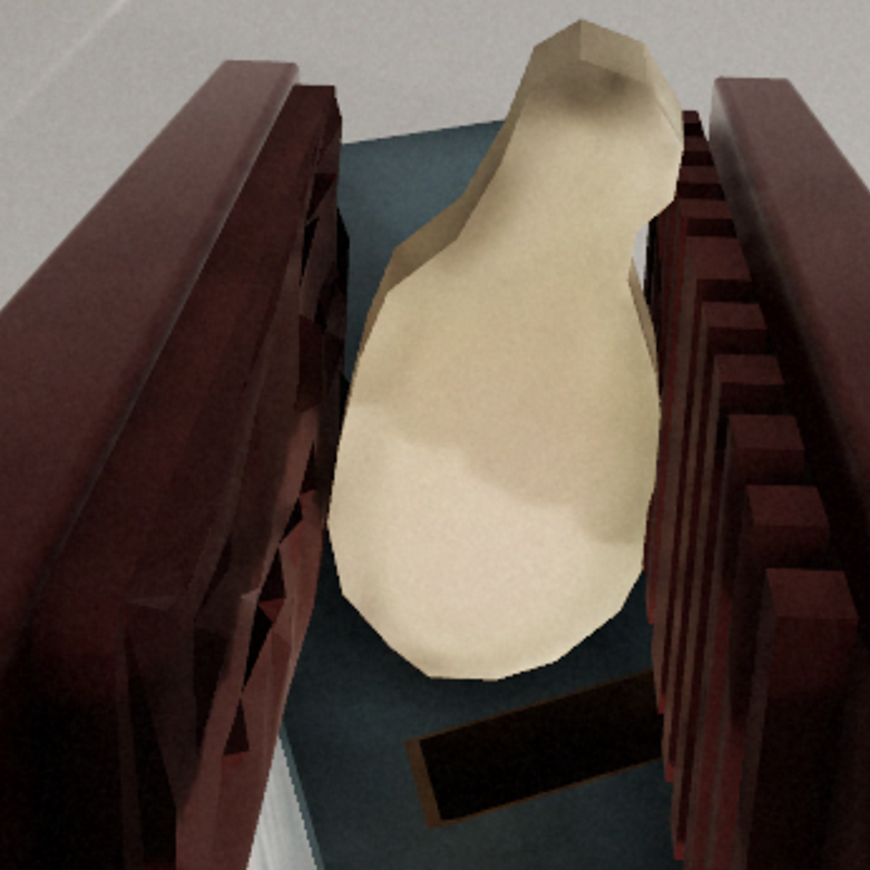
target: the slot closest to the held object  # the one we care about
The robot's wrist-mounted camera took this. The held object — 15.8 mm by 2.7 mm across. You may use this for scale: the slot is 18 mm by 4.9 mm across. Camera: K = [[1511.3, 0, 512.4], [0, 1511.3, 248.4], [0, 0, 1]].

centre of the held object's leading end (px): (471, 659)
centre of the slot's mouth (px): (584, 734)
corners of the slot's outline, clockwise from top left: (413, 740), (712, 654), (750, 729), (442, 824)
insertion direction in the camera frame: [-0.11, 0.71, 0.70]
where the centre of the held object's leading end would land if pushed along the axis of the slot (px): (460, 719)
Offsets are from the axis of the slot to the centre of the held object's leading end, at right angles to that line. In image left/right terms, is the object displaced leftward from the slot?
Yes
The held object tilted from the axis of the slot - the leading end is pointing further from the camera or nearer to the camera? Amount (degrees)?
13.0° nearer
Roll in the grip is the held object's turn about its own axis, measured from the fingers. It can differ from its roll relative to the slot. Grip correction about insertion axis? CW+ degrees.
+5.2°
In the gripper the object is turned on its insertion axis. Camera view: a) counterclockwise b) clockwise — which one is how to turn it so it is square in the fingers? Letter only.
b
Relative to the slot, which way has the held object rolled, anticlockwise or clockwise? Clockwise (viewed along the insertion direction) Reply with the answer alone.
clockwise
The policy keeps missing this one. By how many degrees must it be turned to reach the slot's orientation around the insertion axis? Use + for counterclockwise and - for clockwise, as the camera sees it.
18.1°
